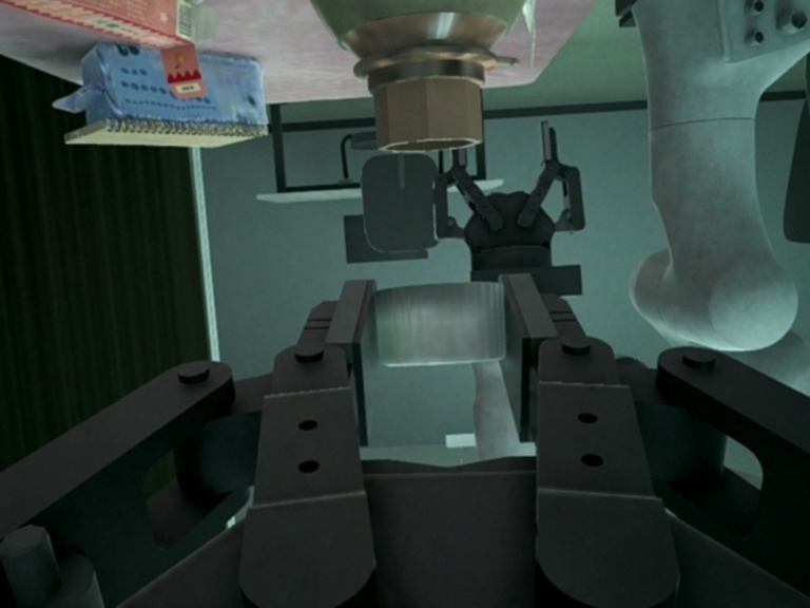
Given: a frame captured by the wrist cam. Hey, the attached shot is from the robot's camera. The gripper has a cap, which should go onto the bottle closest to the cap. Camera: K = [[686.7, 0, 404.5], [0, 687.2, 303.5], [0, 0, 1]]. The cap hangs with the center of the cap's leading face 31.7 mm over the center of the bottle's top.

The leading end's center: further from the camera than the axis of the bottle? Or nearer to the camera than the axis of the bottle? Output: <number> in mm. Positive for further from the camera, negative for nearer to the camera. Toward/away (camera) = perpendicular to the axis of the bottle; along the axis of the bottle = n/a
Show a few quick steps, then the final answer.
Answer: Leading end at (439, 288), bottle at (430, 145)
Gap along the axis ≈ 31.7 mm
Pushed straight on, it lands at (430, 143)
Its miss has a component of 2.6 px nearer to the camera
Scale that way ≈ 0.51 px/mm
Offset = 2.6 / 0.51 = 5.1 mm
=> -5.1
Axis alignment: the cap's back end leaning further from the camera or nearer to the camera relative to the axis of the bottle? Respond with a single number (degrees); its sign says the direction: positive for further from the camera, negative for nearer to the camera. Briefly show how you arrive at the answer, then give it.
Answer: If it were straight, the cap would be seen about 95° from end-on
It's seen about 86° from end-on
Its back end leans 95 - 86 = 9° nearer to the camera, so its leading end points further from the camera
=> -9
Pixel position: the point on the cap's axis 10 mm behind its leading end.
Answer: (441, 333)
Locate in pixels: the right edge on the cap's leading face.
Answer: (504, 284)
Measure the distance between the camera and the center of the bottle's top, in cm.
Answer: 15.8 cm
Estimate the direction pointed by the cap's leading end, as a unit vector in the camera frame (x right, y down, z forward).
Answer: [-0.05, -1.00, 0.06]
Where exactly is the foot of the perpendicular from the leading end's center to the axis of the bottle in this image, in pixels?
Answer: (437, 286)
